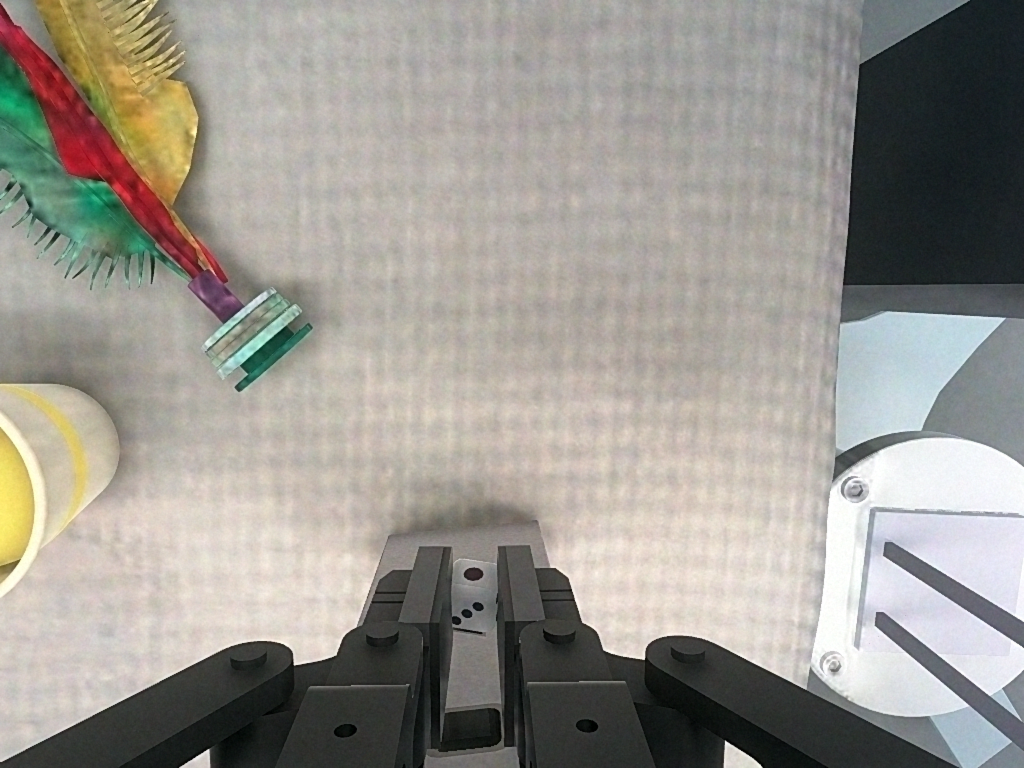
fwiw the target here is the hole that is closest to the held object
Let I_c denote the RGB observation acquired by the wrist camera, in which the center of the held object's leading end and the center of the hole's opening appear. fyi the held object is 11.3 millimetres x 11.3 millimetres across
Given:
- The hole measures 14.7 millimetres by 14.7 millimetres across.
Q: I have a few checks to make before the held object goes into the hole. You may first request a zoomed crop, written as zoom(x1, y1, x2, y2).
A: zoom(380, 468, 680, 768)
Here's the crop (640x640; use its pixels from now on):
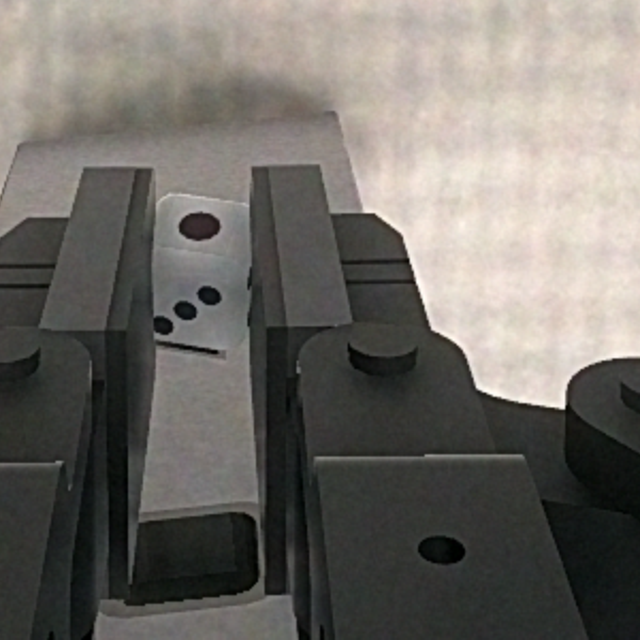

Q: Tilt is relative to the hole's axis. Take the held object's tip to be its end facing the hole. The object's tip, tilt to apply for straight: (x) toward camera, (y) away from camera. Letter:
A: x

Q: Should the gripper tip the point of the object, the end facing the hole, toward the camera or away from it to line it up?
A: Toward the camera

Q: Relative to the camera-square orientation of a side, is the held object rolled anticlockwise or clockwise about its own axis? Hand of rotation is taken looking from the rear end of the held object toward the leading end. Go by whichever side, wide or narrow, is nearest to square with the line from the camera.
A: Clockwise

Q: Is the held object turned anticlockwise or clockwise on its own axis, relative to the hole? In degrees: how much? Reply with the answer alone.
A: Clockwise, 15°

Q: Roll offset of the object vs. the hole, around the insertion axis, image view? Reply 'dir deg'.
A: cw 15

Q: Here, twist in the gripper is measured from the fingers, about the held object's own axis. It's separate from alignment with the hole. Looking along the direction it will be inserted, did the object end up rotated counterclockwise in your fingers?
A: No

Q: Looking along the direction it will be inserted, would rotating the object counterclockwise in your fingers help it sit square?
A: Yes

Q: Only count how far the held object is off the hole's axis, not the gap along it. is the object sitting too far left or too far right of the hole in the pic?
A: too far right

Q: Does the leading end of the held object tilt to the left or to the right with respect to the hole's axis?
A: Left

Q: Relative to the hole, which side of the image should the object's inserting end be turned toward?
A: Right
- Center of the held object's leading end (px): (200, 314)
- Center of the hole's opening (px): (186, 556)
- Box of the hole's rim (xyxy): [110, 509, 260, 608]
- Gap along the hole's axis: 2.57 cm
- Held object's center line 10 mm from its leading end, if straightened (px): (190, 218)
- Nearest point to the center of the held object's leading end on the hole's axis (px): (161, 317)
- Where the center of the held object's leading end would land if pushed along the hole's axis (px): (224, 553)
